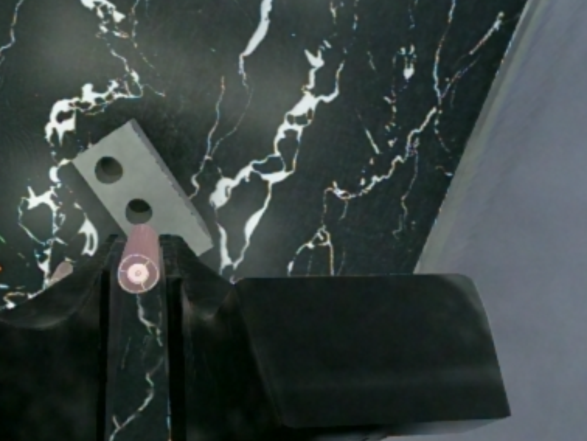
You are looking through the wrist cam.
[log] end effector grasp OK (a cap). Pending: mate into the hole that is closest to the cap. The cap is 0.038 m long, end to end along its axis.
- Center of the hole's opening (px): (138, 211)
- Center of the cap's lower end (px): (142, 238)
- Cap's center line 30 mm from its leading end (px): (139, 264)
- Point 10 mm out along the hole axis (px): (137, 217)
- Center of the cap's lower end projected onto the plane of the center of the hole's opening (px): (145, 208)
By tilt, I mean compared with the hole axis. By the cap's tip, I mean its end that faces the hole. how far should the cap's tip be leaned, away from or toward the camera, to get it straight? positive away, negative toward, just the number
-4°
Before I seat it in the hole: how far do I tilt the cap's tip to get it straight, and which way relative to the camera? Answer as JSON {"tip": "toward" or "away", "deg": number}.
{"tip": "toward", "deg": 4}
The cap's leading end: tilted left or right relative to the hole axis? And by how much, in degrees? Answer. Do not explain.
Right, 1°
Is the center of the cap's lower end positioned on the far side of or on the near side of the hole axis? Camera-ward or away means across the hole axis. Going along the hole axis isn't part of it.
Near side
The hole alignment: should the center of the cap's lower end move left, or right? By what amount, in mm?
Left, 4 mm
